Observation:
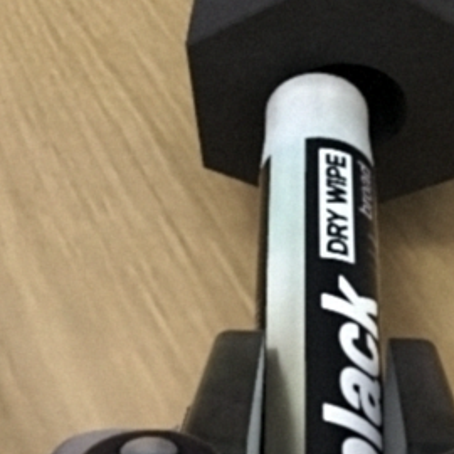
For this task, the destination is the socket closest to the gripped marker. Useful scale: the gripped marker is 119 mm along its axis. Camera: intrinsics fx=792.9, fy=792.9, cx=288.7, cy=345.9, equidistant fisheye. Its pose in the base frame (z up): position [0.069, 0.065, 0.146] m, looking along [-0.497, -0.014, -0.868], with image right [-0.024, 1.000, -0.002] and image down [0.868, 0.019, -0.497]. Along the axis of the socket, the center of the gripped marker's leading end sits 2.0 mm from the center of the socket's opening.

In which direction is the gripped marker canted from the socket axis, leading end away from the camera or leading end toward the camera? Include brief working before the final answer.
If it were straight, the gripped marker would be seen about 43° from end-on
It's seen about 39° from end-on
Its rear end leans 43 - 39 = 4° toward the camera, so its leading end points away from the camera
Answer: Away

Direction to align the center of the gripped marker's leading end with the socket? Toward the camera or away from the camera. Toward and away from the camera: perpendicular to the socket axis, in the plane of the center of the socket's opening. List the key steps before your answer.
Leading end at (316, 112), socket at (343, 111)
Gap along the axis ≈ 2.0 mm
Pushed straight in, it lands at (316, 104)
Its miss has a component of 7.4 px toward the camera
Scale that way ≈ 3.86 px/mm
Offset = 7.4 / 3.86 = 1.9 mm
Answer: Away

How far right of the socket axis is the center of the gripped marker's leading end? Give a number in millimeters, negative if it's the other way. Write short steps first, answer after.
Leading end at (316, 112), socket at (343, 111)
Gap along the axis ≈ 2.0 mm
Pushed straight in, it lands at (316, 104)
Its miss has a component of 26.8 px left
Scale that way ≈ 5.36 px/mm
Offset = 26.8 / 5.36 = 5.0 mm
Answer: -5.0

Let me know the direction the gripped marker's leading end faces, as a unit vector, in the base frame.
[-1.00, -0.01, -0.08]

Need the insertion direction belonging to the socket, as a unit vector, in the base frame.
[-1.00, 0.00, 0.00]
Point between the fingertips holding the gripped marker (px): (320, 410)
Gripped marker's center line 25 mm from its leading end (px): (317, 207)
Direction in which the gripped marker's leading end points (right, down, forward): [0.02, -0.82, 0.57]
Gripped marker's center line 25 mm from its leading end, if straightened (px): (316, 215)
